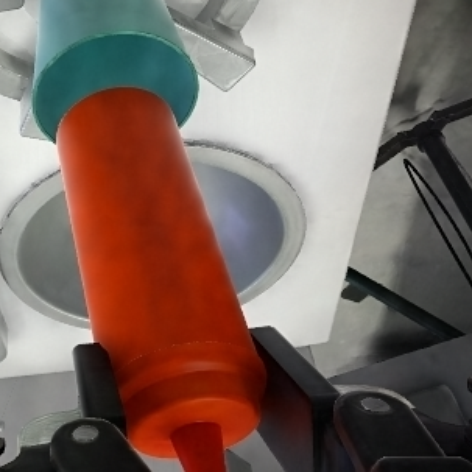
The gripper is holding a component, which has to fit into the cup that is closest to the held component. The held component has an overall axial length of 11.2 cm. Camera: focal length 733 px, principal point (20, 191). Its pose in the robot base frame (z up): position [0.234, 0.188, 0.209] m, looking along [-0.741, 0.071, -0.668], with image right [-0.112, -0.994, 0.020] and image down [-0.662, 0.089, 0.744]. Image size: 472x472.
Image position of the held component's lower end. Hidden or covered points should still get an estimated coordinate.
(114, 132)
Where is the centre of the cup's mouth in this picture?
(114, 100)
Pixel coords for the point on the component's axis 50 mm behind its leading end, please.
(150, 267)
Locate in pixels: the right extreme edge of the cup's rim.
(195, 86)
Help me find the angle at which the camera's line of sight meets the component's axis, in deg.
43.0°
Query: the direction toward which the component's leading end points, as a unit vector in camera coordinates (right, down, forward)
[-0.09, -0.72, 0.69]
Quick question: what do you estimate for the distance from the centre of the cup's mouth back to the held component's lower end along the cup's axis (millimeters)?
6.8 mm
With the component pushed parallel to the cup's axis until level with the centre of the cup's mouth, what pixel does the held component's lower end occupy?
(112, 116)
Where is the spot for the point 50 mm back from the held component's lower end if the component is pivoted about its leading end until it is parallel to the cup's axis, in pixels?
(136, 272)
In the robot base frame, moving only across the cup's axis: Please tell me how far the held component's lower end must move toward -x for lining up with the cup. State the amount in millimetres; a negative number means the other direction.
-6.4
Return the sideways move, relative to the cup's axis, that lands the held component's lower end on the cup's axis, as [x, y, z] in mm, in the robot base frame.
[6.4, -0.8, 0.0]
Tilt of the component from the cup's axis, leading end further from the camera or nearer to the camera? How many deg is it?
further, 1.3°
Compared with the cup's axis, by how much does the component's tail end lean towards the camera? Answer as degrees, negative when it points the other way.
1.3
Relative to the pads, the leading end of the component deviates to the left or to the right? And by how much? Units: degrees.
left, 1.2°
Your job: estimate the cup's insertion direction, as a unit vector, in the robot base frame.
[0.00, 0.00, -1.00]
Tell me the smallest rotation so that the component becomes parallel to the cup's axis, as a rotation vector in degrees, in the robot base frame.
[-4, -2, 0]
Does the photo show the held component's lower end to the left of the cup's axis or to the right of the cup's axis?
left
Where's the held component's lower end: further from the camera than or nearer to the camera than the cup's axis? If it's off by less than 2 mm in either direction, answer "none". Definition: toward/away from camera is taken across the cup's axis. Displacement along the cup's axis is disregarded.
further
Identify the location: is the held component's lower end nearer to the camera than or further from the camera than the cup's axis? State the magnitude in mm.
further, 6.3 mm
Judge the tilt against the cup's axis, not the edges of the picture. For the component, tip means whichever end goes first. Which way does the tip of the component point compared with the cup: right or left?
Left
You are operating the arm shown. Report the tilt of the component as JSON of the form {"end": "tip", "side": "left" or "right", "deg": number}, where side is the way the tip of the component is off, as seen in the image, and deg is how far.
{"end": "tip", "side": "left", "deg": 4.2}
